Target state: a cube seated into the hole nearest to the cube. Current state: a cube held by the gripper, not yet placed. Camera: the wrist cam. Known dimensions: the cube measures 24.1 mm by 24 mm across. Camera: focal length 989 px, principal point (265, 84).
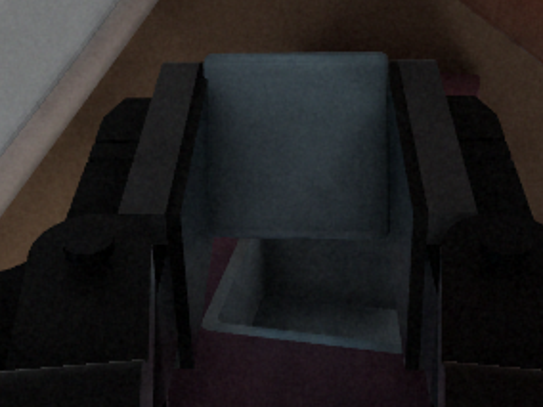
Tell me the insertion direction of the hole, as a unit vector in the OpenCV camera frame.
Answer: [0.04, 0.91, 0.42]
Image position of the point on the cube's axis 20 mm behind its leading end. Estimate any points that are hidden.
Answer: (301, 82)
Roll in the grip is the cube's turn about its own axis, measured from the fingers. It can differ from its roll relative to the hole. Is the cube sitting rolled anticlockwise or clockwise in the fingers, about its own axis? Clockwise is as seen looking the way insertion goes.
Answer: clockwise
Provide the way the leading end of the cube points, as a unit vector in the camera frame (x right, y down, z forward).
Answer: [0.01, 1.00, 0.02]
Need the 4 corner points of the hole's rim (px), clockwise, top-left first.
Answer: (259, 220), (421, 235), (404, 344), (215, 322)
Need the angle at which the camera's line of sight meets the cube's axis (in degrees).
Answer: 80 degrees
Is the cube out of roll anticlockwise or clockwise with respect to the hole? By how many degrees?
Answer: anticlockwise, 7 degrees
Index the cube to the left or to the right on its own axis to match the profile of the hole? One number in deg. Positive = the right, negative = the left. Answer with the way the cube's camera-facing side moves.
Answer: -7
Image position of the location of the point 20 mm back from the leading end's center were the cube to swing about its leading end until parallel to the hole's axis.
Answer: (299, 96)
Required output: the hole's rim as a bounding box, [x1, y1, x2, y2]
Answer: [215, 220, 421, 344]
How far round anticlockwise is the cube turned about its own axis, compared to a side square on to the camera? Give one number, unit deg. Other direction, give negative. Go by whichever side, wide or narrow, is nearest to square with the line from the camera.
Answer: -4
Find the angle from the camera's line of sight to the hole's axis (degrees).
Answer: 54 degrees
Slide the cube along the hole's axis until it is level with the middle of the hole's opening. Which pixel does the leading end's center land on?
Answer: (304, 274)
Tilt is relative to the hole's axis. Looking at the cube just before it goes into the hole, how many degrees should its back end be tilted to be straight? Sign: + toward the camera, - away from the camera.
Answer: +24°
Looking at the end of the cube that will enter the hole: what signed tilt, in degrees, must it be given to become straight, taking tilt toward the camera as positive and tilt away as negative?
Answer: -24°
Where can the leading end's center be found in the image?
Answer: (302, 224)
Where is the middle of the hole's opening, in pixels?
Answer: (324, 276)
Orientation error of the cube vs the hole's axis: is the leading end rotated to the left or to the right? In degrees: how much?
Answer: left, 1 degree
